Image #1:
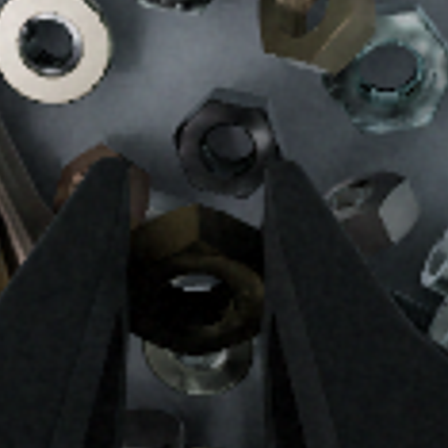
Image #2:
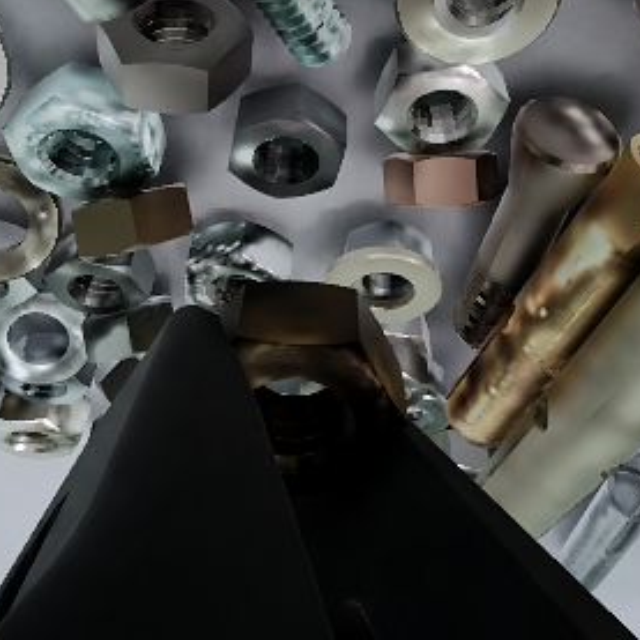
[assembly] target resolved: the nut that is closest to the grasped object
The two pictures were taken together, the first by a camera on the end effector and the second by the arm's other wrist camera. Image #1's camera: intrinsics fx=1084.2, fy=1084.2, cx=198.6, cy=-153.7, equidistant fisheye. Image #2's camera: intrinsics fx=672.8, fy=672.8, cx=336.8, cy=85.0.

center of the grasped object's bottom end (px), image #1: (195, 260)
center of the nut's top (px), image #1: (227, 151)
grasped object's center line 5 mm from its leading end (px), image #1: (195, 291)
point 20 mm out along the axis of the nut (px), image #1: (208, 213)
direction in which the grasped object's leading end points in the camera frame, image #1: [-0.01, -0.34, 0.94]
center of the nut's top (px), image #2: (285, 161)
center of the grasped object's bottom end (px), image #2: (296, 353)
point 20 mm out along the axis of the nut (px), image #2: (270, 321)
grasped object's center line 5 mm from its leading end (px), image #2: (293, 402)
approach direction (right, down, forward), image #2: [0.01, -0.63, 0.78]
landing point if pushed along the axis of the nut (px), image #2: (308, 144)
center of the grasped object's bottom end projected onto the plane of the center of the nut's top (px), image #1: (221, 177)
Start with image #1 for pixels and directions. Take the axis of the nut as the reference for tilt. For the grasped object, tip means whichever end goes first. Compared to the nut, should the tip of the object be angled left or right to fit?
Right.
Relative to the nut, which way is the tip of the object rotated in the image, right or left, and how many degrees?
Left, 12 degrees
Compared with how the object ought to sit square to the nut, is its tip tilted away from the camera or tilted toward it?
Toward it
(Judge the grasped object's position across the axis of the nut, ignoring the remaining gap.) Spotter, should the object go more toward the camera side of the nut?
Yes
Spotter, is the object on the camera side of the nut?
No
